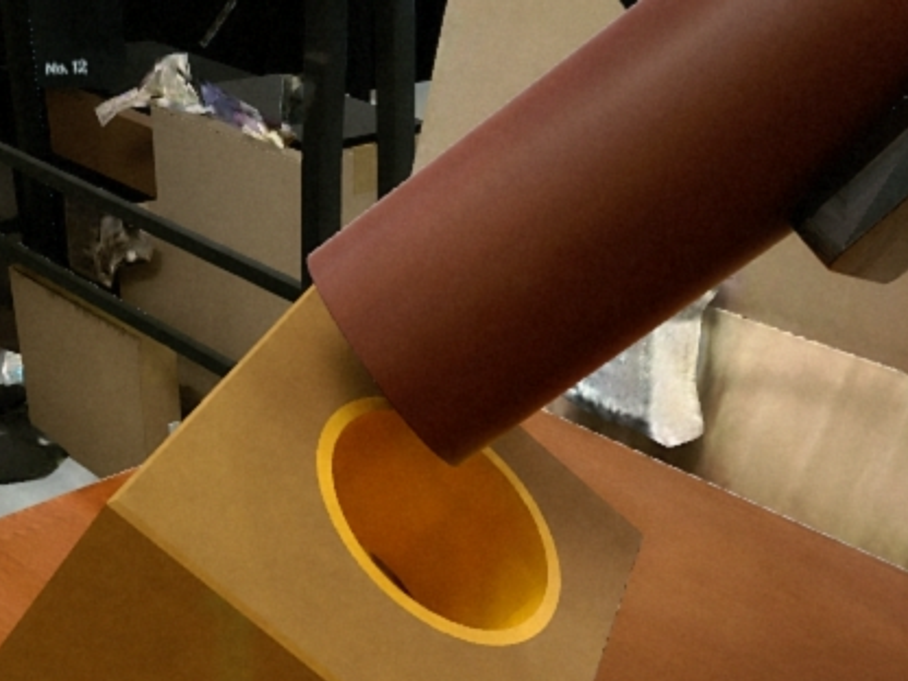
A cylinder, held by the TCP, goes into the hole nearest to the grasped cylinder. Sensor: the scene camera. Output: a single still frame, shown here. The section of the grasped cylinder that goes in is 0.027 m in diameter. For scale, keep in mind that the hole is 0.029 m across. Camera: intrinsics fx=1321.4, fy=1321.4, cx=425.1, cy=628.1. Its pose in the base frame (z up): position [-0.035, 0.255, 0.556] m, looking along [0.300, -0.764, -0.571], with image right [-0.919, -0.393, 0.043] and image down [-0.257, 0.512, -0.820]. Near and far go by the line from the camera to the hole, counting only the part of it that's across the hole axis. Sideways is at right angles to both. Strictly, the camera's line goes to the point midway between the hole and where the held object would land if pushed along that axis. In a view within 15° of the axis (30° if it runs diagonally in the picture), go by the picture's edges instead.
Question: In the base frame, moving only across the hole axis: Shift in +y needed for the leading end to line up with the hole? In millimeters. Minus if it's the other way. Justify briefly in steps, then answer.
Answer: Move right ≈ 15.9 mm, along [-0.81, -0.01, -0.59]
Move away from the camera ≈ -2.8 mm, along [0.01, -1.00, 0.01]
y: 15.9 × -0.01 + -2.8 × -1.0 = 2.6 mm
Answer: 2.6
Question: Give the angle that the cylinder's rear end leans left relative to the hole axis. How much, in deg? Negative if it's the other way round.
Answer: -11
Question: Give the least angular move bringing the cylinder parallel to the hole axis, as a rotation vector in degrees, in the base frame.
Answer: [-20, 11, -15]
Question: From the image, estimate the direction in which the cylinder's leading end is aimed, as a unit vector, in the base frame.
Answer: [0.67, 0.42, -0.61]
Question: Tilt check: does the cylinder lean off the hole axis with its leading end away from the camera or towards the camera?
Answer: towards
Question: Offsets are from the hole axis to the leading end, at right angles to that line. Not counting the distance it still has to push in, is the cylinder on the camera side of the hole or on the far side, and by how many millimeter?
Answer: On the far side, 2.8 mm.
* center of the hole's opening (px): (444, 516)
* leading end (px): (384, 362)
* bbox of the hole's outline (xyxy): [331, 409, 547, 630]
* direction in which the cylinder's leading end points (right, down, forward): [-0.81, 0.54, 0.23]
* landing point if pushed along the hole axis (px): (349, 403)
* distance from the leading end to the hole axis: 16.2 mm
